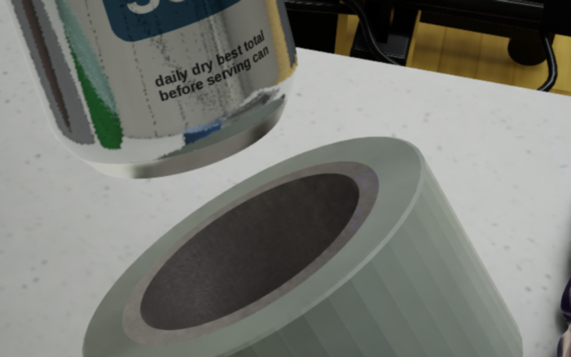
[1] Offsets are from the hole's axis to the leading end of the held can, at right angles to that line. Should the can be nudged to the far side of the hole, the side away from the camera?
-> Yes
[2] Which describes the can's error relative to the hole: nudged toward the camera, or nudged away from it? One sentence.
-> It's nudged toward the camera.
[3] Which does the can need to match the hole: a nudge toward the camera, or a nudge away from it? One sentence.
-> It needs a nudge away from the camera.
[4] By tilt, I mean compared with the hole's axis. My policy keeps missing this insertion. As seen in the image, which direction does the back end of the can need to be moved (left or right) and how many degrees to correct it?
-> Left, 14 degrees
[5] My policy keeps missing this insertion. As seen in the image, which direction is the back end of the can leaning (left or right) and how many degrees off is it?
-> Right, 14 degrees
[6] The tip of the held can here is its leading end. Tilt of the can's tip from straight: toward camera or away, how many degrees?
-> Away, 9°
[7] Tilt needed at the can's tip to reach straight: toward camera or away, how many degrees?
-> Toward, 9°
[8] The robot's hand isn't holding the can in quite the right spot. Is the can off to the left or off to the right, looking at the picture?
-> It's off to the right.
